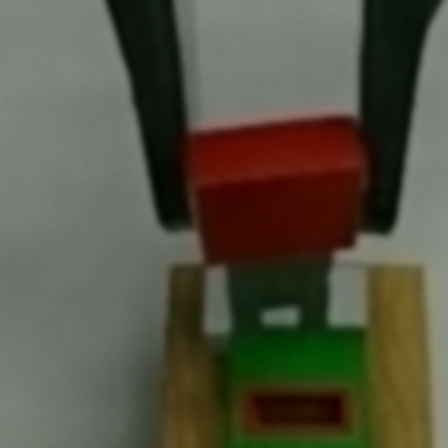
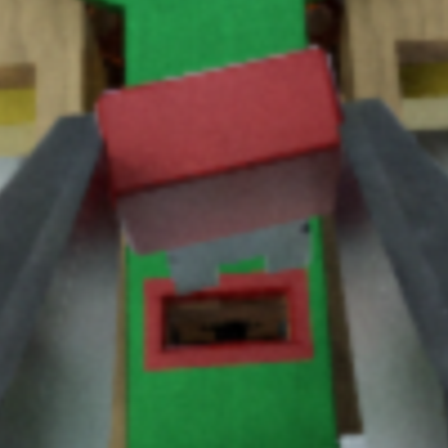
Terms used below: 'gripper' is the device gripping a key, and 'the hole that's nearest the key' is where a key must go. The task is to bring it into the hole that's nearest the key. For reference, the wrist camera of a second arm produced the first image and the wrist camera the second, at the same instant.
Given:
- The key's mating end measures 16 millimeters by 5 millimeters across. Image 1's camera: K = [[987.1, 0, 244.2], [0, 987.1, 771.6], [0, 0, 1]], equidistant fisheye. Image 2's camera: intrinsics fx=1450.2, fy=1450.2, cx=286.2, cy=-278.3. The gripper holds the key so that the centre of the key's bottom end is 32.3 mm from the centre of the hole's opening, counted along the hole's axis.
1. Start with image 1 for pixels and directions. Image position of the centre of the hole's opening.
(297, 410)

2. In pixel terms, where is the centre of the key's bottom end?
(279, 331)

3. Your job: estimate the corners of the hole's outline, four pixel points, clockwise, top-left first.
(253, 396), (340, 396), (341, 425), (252, 425)

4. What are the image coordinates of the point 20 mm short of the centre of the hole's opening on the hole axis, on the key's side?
(296, 364)

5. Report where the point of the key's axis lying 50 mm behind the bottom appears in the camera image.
(273, 155)

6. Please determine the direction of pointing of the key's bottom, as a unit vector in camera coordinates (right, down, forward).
[0.05, 0.03, 1.00]

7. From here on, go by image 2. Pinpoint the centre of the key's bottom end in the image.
(241, 267)

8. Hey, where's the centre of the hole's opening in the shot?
(227, 318)

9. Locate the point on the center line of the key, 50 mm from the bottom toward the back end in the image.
(221, 125)

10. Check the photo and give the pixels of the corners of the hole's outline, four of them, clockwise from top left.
(163, 298), (288, 289), (291, 339), (164, 348)

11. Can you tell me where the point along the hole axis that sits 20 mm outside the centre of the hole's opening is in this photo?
(221, 289)

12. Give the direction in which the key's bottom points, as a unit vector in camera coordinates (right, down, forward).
[0.01, 0.57, 0.82]

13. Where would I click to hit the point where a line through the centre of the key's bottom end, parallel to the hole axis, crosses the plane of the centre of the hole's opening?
(247, 317)

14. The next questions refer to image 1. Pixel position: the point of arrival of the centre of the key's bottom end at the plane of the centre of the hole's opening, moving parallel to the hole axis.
(282, 410)

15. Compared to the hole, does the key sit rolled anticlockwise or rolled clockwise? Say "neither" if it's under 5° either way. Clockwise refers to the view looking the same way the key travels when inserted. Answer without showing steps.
Anticlockwise

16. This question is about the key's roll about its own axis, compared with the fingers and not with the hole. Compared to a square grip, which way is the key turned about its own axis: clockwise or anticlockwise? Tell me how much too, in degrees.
Anticlockwise, 10°

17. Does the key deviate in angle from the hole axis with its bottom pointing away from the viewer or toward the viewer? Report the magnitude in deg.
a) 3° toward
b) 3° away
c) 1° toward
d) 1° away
b

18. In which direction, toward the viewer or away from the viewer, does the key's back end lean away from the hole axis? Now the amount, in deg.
Toward, 3°

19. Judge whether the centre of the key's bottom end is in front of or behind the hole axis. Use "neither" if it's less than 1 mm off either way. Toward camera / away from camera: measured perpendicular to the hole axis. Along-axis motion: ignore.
neither
